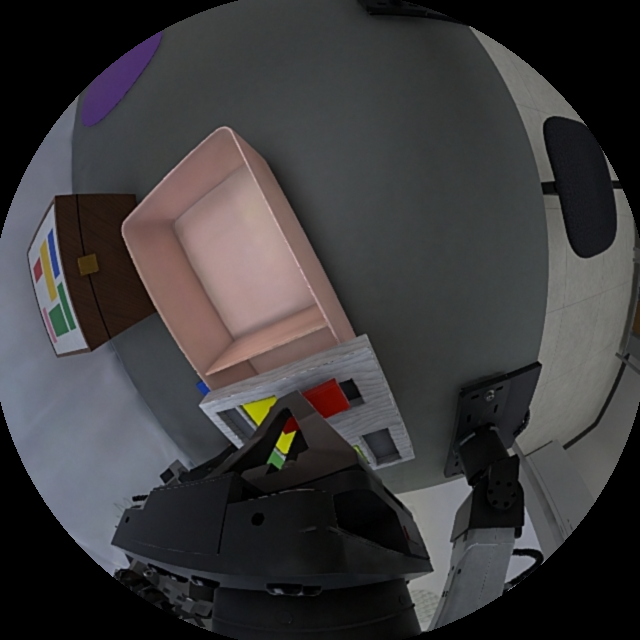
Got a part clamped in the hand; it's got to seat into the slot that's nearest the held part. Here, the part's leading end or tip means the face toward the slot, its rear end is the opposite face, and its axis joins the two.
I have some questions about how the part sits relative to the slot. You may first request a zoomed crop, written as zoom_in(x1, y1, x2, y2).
zoom_in(240, 310, 400, 470)
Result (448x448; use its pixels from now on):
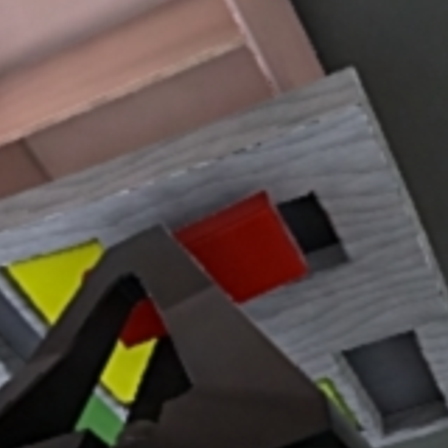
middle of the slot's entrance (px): (235, 261)
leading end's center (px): (192, 264)
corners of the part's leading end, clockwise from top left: (81, 270), (265, 187), (303, 253), (128, 329)
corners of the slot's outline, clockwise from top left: (121, 254), (315, 191), (353, 264), (169, 317)
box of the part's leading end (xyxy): [81, 187, 303, 329]
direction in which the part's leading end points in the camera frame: [-0.07, -0.26, 0.96]
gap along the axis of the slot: 5.2 mm
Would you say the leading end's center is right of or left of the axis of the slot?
left
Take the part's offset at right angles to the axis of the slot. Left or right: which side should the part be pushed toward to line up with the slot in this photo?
right
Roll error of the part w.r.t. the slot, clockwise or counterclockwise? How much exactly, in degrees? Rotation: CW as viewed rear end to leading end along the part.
counterclockwise, 1 degree
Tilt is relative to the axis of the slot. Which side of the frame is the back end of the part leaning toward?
Right
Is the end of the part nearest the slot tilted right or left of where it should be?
left
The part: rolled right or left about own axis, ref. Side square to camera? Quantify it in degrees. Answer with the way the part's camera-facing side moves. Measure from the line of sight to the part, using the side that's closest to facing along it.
left, 27 degrees
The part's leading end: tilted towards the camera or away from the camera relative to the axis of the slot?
away
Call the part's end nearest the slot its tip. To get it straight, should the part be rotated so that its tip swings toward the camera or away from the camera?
Toward the camera
